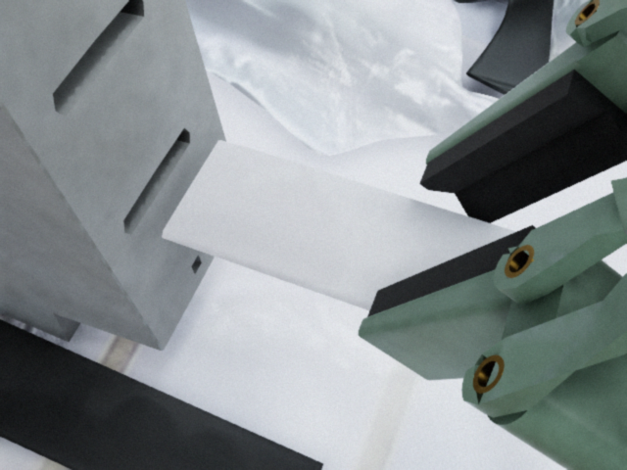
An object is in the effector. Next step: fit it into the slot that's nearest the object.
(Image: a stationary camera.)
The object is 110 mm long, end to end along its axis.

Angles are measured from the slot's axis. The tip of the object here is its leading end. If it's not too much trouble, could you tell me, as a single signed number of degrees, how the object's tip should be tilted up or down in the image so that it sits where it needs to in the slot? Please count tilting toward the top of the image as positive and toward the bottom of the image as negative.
-3°

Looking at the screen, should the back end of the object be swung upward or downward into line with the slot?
upward

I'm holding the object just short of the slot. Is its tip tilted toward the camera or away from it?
Toward the camera.

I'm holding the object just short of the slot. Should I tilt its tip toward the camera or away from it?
Away from the camera.

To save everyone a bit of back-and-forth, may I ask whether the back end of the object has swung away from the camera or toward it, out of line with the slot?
Away
